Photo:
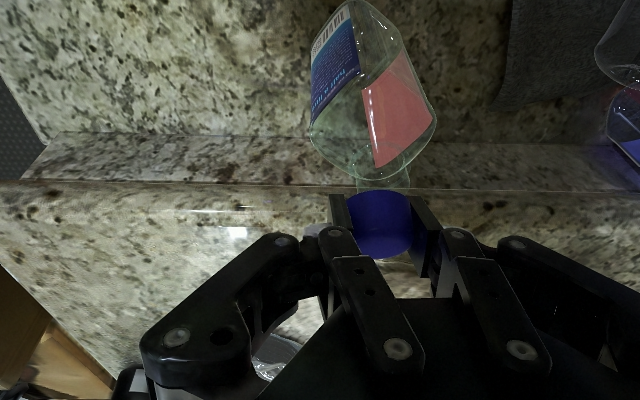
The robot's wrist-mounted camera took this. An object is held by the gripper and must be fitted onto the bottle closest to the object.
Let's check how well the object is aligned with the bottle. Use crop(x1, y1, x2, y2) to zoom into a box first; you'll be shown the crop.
crop(290, 130, 440, 280)
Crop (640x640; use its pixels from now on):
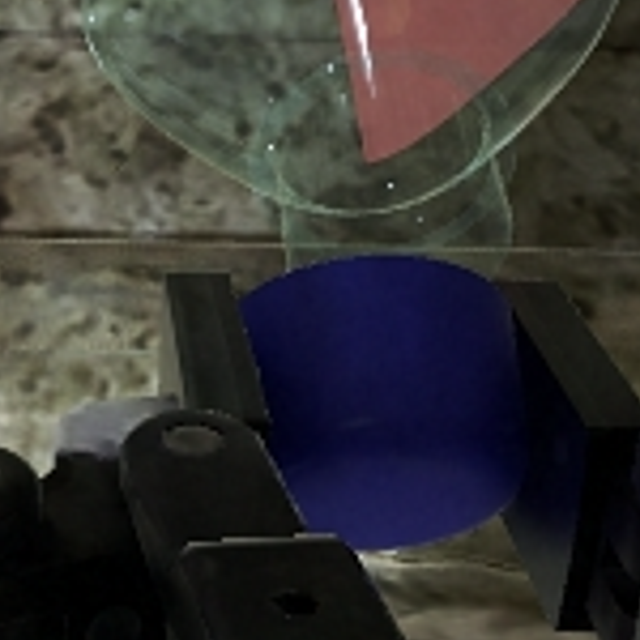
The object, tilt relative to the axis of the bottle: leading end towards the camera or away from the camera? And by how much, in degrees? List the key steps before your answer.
Leading end at (363,333)
20 mm back along its center line: (381,504)
If it were straight, that would be at (387,481)
The difference has a component of 26.1 px away from the camera
At about 6.15 px/mm, that's 26.1 / 6.15 = 4.2 mm
Its rear end leans asin(4.2 / 20) = 12° that way, so its leading end points towards the camera
Answer: 12 deg towards
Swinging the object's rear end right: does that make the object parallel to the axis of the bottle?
Yes
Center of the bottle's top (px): (398,244)
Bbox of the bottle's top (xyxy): [284, 157, 514, 322]
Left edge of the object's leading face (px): (219,350)
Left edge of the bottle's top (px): (286,264)
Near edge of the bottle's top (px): (384,159)
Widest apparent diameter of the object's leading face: 296 px
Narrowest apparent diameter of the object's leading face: 148 px
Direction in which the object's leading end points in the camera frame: [-0.01, -0.85, 0.53]
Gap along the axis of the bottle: 12.9 mm
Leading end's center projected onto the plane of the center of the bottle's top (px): (349,250)
